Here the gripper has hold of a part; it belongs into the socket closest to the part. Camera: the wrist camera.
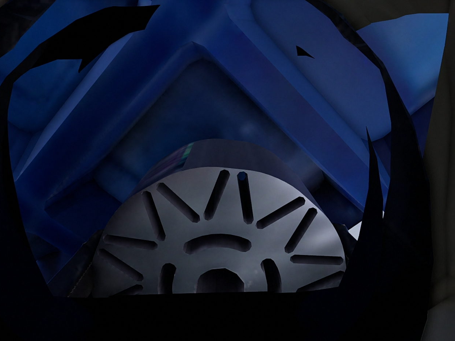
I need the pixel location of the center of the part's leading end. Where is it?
[221, 229]
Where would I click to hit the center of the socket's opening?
[206, 211]
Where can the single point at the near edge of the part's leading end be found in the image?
[226, 138]
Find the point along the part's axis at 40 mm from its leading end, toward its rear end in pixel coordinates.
[219, 288]
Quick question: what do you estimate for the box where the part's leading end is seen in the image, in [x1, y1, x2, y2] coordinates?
[128, 138, 313, 307]
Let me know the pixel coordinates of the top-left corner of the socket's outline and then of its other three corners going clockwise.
[191, 32], [370, 213], [215, 325], [37, 209]
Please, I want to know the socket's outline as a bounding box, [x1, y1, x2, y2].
[37, 32, 370, 325]
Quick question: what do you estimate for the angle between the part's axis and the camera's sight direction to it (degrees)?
25°
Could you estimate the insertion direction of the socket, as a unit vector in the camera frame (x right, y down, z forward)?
[-0.01, -0.46, 0.89]
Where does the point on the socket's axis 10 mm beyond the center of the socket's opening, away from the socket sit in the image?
[205, 224]
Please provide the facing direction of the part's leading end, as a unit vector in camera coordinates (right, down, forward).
[-0.01, -0.28, 0.96]
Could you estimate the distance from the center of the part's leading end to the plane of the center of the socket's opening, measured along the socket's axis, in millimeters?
14.2 mm
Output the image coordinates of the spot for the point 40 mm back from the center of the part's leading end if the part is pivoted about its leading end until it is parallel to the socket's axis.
[220, 309]
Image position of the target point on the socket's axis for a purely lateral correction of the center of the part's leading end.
[204, 230]
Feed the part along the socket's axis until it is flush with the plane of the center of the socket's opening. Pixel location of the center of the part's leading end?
[221, 210]
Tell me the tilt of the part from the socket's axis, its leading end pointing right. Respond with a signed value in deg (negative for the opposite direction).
1
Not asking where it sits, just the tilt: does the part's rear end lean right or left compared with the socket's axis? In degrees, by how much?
left, 1°
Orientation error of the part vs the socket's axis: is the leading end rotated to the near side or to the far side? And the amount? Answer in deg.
far side, 11°
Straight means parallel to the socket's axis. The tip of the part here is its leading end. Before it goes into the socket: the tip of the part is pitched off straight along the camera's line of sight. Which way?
Away from the lens
